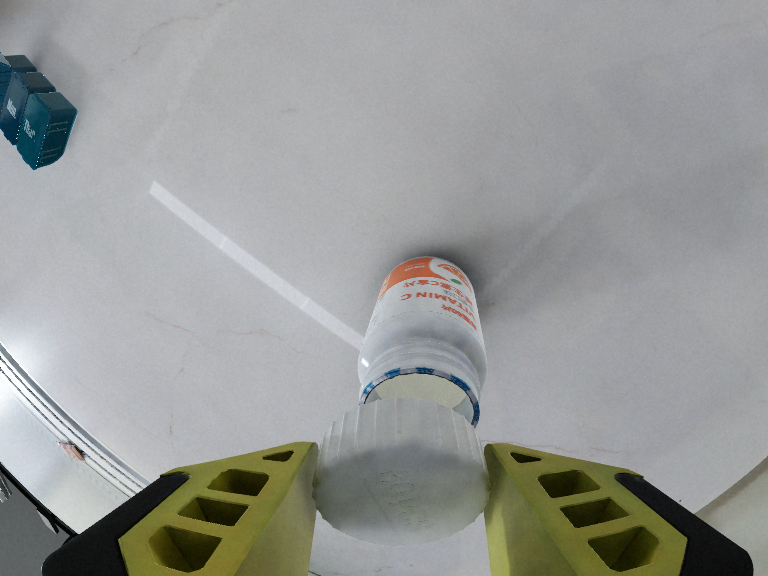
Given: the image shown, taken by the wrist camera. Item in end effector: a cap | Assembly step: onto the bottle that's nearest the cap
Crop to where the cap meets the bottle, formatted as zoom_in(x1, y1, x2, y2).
zoom_in(300, 290, 560, 550)
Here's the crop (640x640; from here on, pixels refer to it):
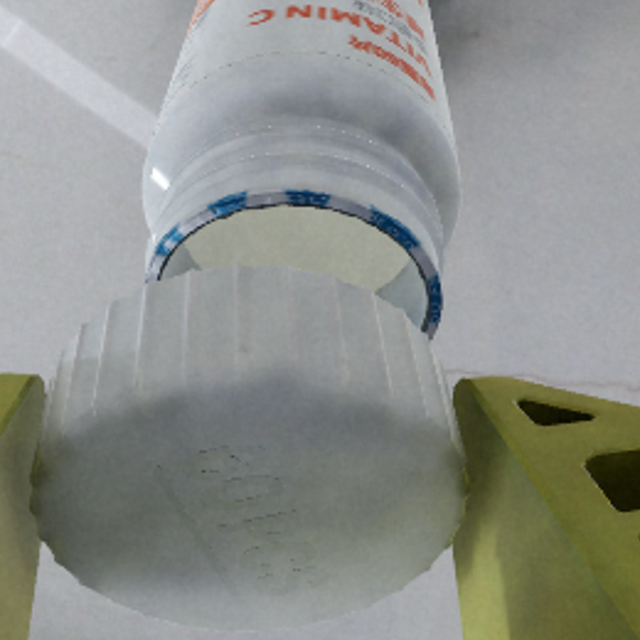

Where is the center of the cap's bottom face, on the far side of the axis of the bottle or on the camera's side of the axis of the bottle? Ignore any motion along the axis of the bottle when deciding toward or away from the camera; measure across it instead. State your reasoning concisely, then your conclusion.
Leading end at (248, 417), bottle at (292, 312)
Gap along the axis ≈ 16.0 mm
Pushed straight on, it lands at (261, 314)
Its miss has a component of 4.7 px away from the camera
Scale that way ≈ 5.96 px/mm
Offset = 4.7 / 5.96 = 0.8 mm
Answer: Far side

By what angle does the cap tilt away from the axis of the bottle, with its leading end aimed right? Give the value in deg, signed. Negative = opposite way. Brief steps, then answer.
Leading end at (248, 417)
10 mm back along its center line: (249, 488)
If it were straight, that would be at (237, 492)
The difference has a component of 11.1 px right
At about 10.27 px/mm, that's 11.1 / 10.27 = 1.1 mm
Its back end leans asin(1.1 / 10) = 6° that way, so its leading end points left
Answer: -6

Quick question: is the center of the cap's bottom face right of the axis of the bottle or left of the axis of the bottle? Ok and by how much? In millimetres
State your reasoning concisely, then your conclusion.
Leading end at (248, 417), bottle at (292, 312)
Gap along the axis ≈ 16.0 mm
Pushed straight on, it lands at (261, 314)
Its miss has a component of 30.7 px left
Scale that way ≈ 8.5 px/mm
Offset = 30.7 / 8.5 = 3.6 mm
Answer: 3.6 mm left

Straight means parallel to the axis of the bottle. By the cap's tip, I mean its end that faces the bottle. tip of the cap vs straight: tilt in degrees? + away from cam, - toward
+5°

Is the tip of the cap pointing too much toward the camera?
No
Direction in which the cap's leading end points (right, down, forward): [0.02, -0.35, 0.94]
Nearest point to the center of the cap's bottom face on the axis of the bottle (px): (282, 415)
